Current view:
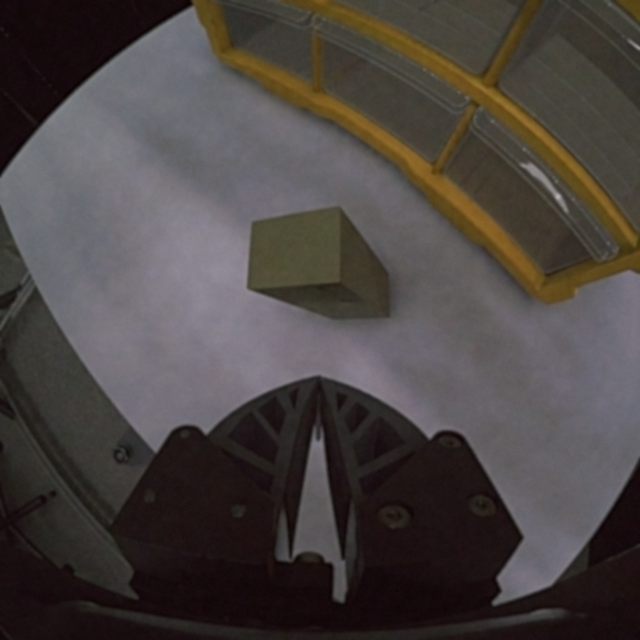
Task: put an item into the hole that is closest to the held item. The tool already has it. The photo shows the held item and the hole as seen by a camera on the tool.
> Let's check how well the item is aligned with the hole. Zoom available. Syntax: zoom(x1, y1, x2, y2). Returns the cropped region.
zoom(190, 230, 430, 470)
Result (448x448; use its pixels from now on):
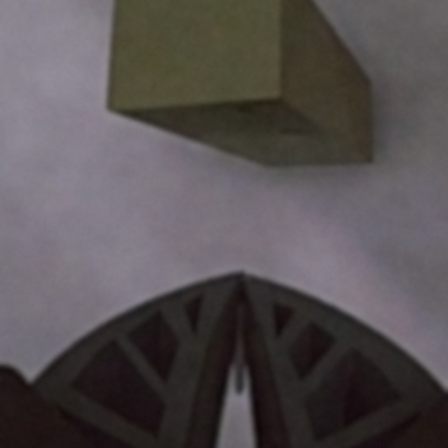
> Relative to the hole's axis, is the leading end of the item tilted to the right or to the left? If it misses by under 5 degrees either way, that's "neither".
neither
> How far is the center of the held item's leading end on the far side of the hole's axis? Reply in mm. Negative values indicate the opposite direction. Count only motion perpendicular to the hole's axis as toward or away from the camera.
-2
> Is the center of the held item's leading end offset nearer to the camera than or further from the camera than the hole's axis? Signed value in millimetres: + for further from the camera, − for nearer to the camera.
-2
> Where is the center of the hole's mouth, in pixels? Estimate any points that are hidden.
[256, 109]
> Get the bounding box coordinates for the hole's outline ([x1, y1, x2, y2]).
[236, 105, 277, 113]
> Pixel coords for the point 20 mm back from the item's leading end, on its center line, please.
[239, 373]
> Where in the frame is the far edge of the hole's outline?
[256, 113]
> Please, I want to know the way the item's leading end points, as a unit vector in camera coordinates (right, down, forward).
[0.02, -0.99, 0.12]
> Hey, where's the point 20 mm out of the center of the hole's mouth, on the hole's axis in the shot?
[255, 204]
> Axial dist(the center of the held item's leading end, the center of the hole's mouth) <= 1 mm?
no
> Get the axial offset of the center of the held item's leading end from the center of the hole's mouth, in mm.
35 mm
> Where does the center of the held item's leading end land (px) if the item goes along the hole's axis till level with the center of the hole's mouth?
[244, 106]
